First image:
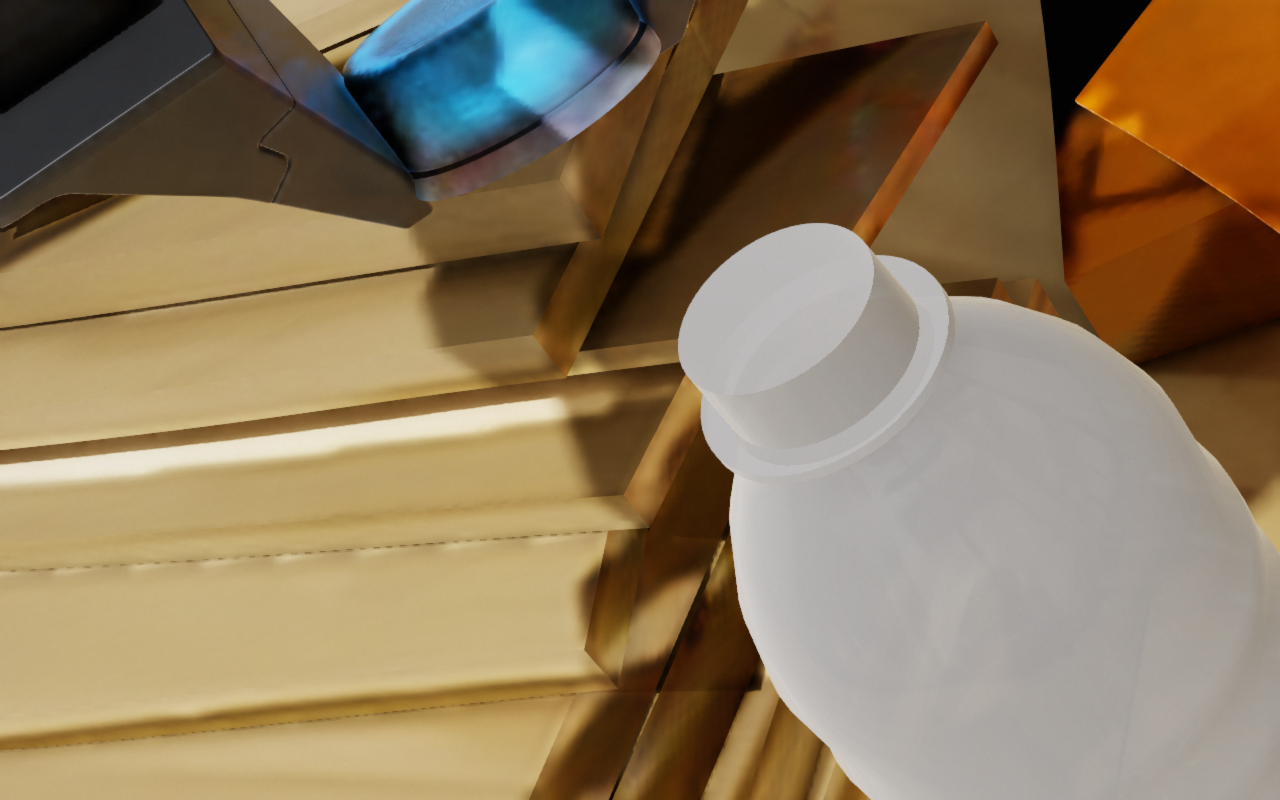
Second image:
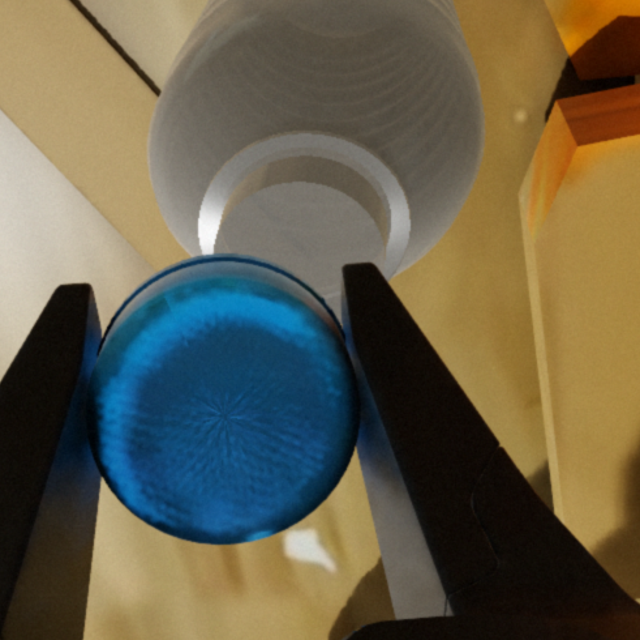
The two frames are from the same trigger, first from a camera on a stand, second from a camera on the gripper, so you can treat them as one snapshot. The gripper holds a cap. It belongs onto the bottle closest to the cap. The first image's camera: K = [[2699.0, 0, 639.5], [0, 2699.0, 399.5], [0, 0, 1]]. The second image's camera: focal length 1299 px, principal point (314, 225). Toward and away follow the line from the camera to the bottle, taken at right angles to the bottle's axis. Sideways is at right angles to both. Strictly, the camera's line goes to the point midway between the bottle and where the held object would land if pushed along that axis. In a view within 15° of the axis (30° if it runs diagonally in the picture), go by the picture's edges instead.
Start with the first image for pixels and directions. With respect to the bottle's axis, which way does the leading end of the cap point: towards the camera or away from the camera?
towards
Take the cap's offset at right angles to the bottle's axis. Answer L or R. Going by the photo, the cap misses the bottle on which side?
L
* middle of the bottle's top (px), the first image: (774, 307)
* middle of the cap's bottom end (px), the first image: (536, 117)
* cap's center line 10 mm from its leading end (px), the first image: (488, 42)
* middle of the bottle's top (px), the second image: (299, 260)
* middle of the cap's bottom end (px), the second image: (225, 381)
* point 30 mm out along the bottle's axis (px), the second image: (295, 366)
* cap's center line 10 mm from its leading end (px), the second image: (225, 402)
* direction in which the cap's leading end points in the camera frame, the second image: [-0.07, -0.13, 0.99]
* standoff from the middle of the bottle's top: 39 mm
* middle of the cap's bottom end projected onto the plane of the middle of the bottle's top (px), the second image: (243, 240)
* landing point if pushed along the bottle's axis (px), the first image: (706, 335)
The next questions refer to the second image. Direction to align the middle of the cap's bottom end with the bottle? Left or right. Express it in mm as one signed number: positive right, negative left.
9
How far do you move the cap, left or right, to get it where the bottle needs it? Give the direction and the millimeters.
9 mm right
